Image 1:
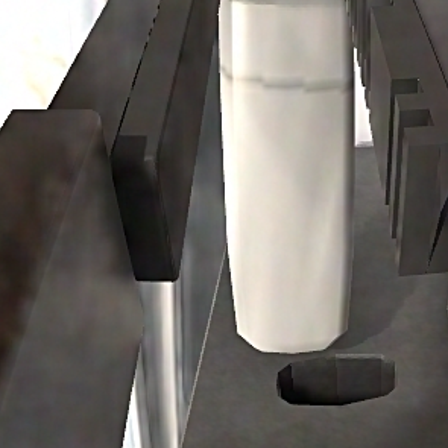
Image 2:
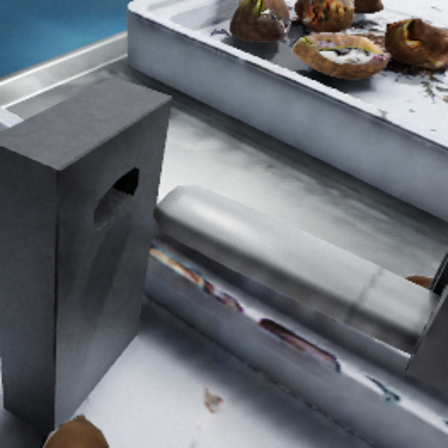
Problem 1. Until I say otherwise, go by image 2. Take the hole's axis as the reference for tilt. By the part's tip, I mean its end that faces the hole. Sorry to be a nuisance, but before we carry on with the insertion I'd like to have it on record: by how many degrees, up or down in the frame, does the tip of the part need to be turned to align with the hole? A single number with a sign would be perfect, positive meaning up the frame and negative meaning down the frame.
-3°

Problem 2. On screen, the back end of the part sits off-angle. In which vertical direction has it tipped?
Down

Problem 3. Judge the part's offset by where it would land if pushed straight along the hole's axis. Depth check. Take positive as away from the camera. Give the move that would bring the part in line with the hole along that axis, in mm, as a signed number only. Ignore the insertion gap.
-6.4

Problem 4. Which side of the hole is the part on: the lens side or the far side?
the far side

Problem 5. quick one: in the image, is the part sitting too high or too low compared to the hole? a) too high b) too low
a

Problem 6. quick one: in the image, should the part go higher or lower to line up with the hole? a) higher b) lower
b

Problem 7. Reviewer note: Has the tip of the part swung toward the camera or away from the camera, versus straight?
The tip has swung 2° away from the camera.

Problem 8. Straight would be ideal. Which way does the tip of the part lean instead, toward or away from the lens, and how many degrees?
Away from the lens, 2°

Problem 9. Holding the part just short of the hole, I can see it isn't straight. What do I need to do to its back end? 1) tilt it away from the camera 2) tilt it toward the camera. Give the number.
1
